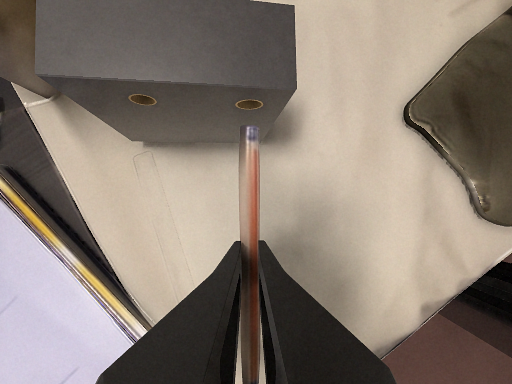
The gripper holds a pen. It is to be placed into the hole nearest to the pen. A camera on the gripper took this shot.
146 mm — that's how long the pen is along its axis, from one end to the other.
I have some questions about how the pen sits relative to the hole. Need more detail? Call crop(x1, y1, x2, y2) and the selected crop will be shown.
crop(170, 40, 330, 200)
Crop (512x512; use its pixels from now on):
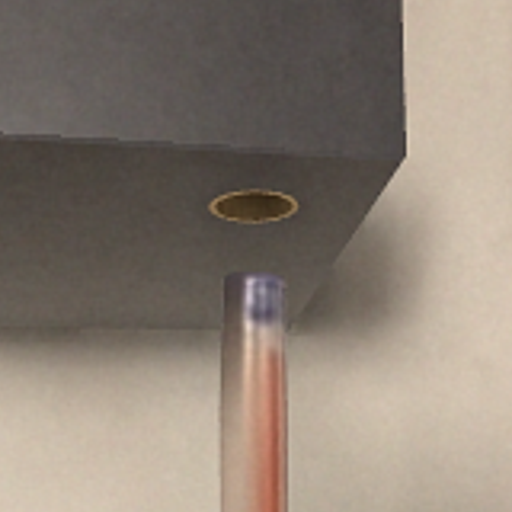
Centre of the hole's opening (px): [254, 207]
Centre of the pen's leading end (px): [254, 277]
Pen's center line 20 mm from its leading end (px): [254, 411]
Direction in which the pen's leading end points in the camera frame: [0.00, -1.00, -0.05]
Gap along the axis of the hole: 10.5 mm
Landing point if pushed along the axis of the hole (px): [252, 208]
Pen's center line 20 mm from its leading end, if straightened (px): [257, 410]
